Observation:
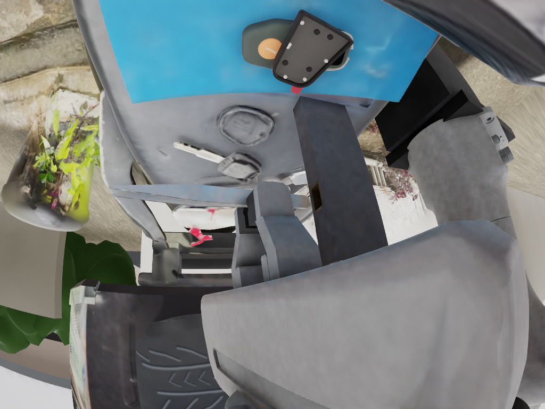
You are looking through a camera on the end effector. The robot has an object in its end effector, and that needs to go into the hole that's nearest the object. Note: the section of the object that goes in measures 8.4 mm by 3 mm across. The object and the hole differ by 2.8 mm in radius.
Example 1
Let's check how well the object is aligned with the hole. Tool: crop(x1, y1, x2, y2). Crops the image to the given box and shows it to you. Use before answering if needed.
crop(260, 150, 360, 250)
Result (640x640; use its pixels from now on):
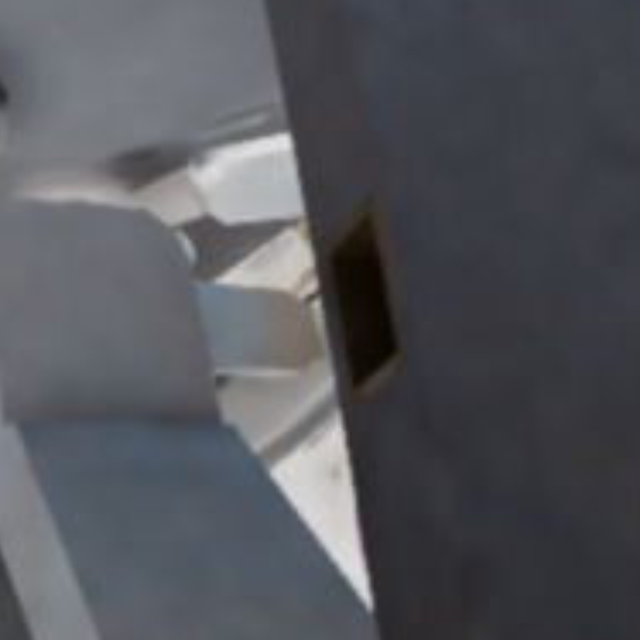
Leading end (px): (313,335)
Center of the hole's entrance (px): (362,301)
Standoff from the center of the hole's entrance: 2.3 mm
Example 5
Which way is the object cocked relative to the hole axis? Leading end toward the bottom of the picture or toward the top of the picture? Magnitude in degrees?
1° down
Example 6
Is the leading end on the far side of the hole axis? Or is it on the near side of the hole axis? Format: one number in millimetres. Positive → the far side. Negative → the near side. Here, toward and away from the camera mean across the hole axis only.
5.0
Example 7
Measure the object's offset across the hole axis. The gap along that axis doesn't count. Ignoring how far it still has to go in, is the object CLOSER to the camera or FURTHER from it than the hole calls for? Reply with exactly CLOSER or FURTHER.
FURTHER
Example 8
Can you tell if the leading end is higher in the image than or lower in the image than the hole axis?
Lower
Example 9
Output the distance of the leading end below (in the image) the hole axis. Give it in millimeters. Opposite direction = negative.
3.3
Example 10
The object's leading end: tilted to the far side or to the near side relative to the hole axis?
Far side
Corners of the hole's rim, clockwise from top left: (370,211), (398,352), (354,391), (329,255)
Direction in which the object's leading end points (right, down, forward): [0.88, 0.05, 0.47]
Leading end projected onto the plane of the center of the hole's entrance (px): (335,336)
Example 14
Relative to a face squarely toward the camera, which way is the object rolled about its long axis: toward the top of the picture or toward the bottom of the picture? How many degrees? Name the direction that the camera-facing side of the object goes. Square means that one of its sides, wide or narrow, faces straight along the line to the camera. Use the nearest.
25° up
